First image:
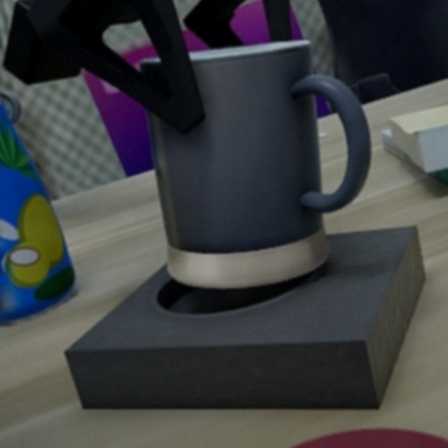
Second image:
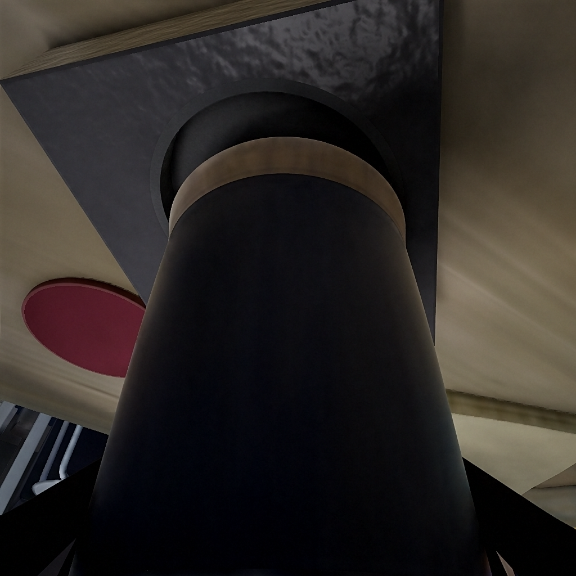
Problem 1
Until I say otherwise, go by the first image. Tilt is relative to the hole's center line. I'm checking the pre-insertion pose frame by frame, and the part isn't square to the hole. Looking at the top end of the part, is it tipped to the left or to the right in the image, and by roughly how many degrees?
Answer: To the right, about 6°

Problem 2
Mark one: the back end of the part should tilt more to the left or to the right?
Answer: left

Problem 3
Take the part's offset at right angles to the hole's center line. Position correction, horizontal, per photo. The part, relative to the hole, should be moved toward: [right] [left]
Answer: Left

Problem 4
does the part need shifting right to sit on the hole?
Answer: no

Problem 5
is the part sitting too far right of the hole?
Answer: yes
